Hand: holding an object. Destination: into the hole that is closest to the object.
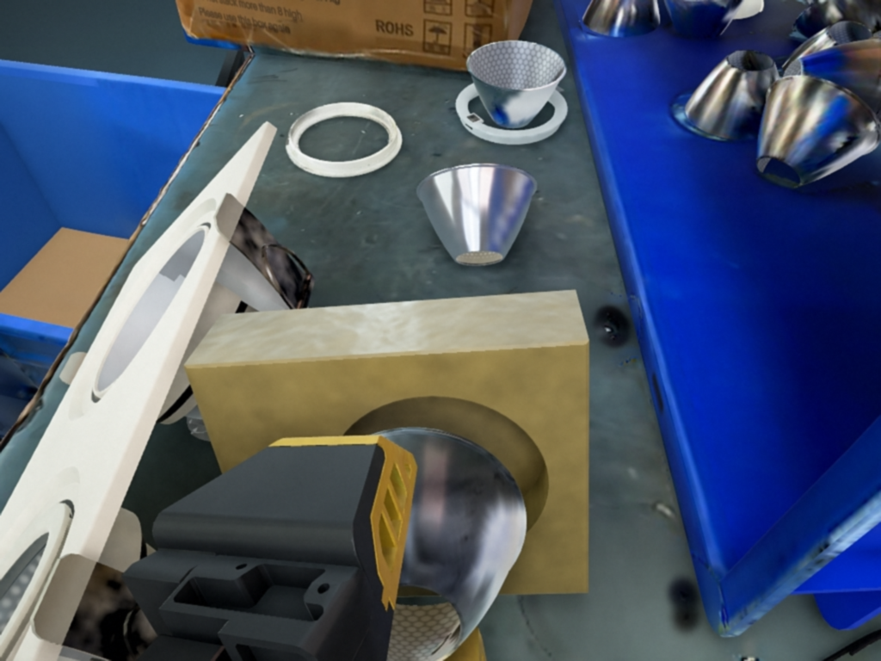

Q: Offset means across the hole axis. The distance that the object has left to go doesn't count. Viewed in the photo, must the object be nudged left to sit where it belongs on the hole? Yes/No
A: No
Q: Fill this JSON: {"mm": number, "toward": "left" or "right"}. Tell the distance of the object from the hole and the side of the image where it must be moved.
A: {"mm": 6.3, "toward": "right"}
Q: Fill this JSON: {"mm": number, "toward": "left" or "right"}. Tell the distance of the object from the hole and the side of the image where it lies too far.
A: {"mm": 6.3, "toward": "left"}
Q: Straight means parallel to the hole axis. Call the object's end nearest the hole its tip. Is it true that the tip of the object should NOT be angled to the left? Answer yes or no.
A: yes
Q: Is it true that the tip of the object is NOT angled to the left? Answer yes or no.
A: no
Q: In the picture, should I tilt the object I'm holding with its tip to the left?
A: No
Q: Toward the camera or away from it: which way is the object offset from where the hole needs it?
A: Away
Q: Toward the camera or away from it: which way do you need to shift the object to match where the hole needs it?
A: Toward
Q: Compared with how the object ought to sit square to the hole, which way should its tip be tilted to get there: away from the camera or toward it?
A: Toward it
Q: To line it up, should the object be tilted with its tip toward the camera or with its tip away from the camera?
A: Tilt it 9° with its tip toward the camera.
